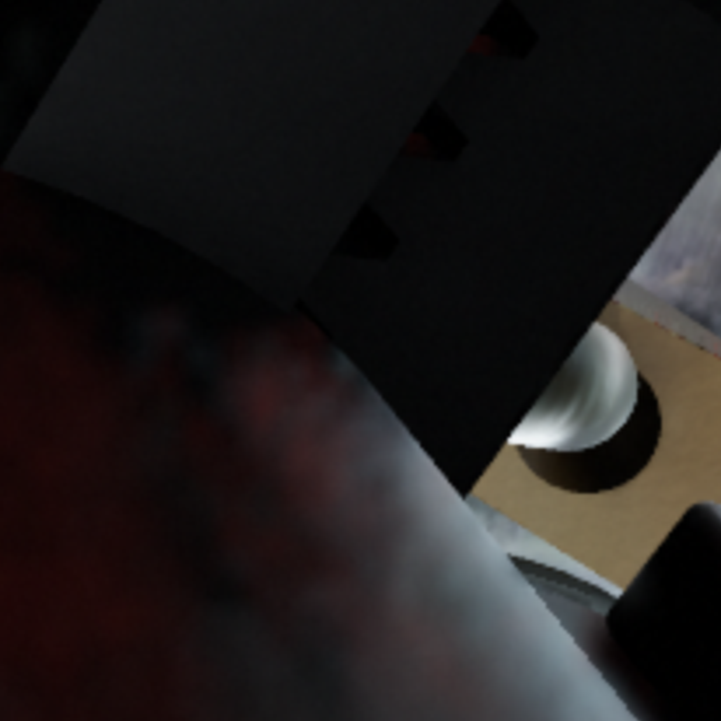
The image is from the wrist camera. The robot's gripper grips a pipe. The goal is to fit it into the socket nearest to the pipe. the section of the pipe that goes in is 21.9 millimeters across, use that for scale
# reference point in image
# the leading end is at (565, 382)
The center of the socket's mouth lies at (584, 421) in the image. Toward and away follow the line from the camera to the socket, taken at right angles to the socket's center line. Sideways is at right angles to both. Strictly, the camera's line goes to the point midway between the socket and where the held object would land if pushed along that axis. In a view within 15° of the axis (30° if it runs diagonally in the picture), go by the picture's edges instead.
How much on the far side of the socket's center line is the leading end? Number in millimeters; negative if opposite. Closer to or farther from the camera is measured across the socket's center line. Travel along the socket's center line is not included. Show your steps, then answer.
Leading end at (565, 382), socket at (584, 421)
Gap along the axis ≈ 3.9 mm
Pushed straight in, it lands at (574, 387)
Its miss has a component of 25.5 px to the far side
Scale that way ≈ 6.36 px/mm
Offset = 25.5 / 6.36 = 4.0 mm
So: +4.0
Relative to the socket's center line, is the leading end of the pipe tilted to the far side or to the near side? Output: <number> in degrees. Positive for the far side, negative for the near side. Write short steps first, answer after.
If it were straight, the pipe would be seen about 21° from end-on
It's seen about 16° from end-on
Its tail end leans 21 - 16 = 5° to the near side, so its leading end points to the far side
So: +5
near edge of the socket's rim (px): (653, 455)
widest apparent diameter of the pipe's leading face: 144 px
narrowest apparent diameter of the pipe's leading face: 134 px
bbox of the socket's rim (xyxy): [511, 351, 660, 493]
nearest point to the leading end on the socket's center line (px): (575, 417)
